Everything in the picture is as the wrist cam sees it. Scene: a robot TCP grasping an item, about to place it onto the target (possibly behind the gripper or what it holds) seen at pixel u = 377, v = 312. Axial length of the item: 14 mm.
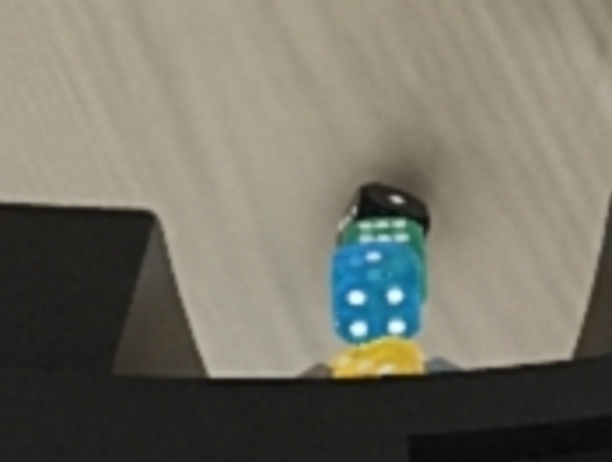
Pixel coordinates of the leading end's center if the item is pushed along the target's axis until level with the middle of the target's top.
(380, 326)
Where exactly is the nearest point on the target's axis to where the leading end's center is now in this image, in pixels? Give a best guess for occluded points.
(380, 361)
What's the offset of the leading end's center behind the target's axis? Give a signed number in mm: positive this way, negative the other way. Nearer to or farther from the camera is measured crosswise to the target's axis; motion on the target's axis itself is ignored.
2.6
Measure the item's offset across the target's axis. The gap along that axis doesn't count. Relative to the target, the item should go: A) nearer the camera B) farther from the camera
A
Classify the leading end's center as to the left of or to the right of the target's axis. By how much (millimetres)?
right, 0.3 mm
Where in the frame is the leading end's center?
(383, 375)
